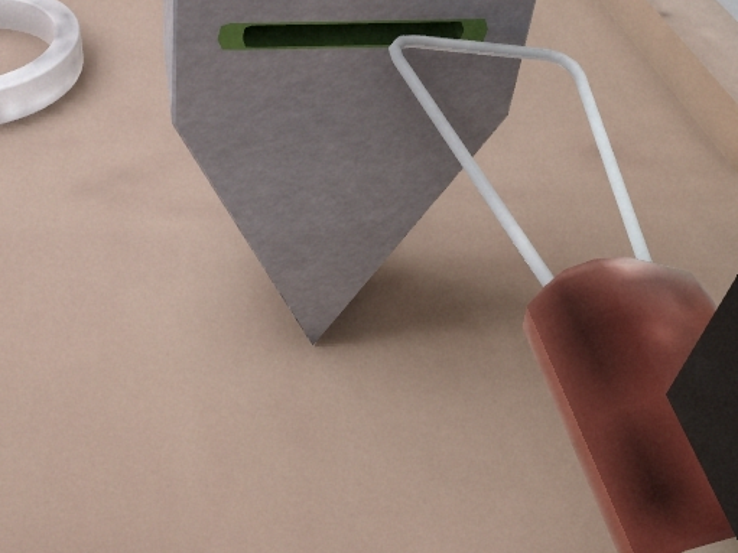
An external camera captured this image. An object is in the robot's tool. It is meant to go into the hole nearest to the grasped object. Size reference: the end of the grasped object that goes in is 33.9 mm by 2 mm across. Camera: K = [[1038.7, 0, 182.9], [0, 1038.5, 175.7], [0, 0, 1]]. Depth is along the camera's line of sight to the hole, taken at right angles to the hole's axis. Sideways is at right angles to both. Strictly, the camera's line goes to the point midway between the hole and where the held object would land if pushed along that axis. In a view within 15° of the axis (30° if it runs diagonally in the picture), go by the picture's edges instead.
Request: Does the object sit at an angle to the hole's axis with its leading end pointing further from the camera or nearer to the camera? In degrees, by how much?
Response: Nearer, 10°

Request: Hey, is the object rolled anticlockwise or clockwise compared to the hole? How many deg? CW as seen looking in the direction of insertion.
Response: Clockwise, 11°

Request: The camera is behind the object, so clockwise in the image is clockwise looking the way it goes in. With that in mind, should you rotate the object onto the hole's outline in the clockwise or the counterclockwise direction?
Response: Rotate it in the counterclockwise direction.

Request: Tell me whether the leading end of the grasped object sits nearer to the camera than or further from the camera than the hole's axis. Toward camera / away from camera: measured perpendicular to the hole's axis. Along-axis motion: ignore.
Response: Further

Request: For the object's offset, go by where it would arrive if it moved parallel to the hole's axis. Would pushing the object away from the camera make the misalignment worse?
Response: Yes

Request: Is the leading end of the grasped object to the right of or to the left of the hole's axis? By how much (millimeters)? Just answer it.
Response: Right, 16.9 mm

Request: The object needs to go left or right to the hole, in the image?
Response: Left

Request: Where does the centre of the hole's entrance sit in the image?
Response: (353, 34)

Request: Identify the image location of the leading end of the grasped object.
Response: (479, 43)

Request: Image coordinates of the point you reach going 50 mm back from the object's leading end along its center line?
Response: (603, 291)

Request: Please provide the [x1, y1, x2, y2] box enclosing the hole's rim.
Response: [241, 21, 465, 47]

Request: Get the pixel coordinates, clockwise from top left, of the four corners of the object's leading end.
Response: (397, 29), (562, 48), (557, 57), (393, 38)

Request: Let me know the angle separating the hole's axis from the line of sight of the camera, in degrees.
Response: 32°

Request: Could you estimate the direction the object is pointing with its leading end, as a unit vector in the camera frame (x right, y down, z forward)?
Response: [-0.12, -0.72, 0.68]

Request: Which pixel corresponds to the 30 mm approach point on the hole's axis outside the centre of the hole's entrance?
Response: (396, 141)

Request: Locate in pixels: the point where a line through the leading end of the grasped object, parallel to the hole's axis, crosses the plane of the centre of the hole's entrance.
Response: (475, 36)

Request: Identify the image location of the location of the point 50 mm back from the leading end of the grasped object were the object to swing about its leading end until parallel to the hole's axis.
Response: (600, 247)
